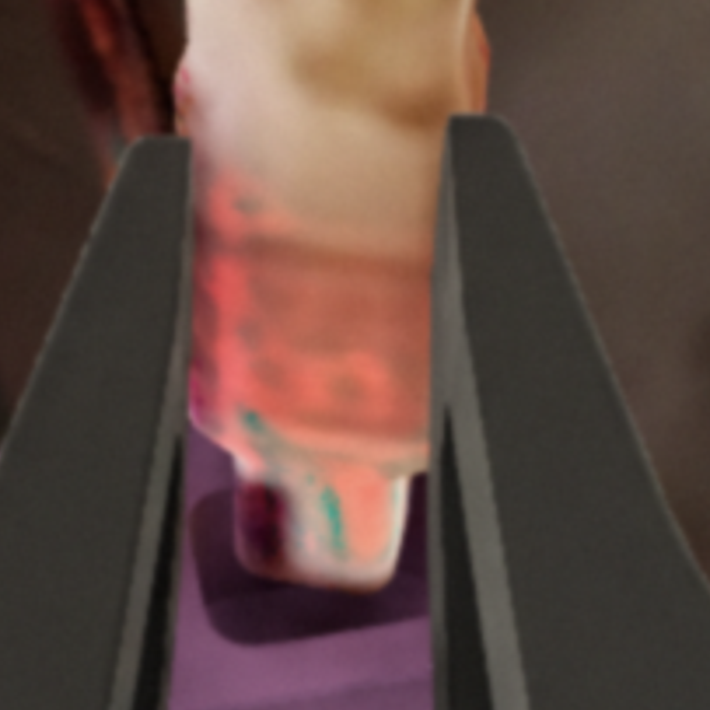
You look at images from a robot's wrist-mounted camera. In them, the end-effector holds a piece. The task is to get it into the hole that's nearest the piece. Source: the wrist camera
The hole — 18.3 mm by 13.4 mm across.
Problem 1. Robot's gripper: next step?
Turn the piece 24° anticlockwise, as seen from its tail end. Then guide it straight in.
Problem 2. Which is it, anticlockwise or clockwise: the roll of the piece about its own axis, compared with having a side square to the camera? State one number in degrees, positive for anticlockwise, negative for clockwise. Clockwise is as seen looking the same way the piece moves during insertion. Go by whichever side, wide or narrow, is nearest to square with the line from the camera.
-11
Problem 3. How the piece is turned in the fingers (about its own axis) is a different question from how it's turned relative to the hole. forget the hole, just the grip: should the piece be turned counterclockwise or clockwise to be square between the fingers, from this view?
counterclockwise
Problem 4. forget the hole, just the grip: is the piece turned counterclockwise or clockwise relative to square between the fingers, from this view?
clockwise
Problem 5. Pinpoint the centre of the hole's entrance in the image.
[326, 551]
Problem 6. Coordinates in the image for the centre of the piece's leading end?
[323, 525]
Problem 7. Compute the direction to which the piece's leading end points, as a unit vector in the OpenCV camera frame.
[0.03, 0.75, 0.66]
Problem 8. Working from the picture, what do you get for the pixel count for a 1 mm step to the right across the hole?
14.4
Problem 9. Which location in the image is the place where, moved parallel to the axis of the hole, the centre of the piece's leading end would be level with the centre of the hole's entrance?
[323, 552]
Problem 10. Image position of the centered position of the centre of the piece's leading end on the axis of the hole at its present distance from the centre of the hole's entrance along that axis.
[326, 524]
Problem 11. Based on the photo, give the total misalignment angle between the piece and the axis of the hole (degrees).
0°
